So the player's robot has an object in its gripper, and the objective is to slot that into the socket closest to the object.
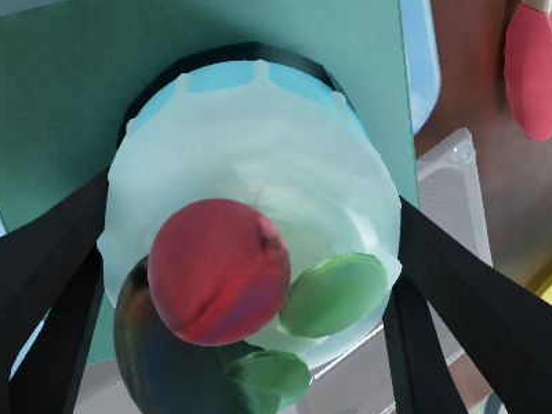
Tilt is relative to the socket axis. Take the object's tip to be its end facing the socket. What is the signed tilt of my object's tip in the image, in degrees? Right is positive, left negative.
9°

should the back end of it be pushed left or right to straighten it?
right

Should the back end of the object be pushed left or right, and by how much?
Right, 9°

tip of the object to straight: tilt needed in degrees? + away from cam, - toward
-4°
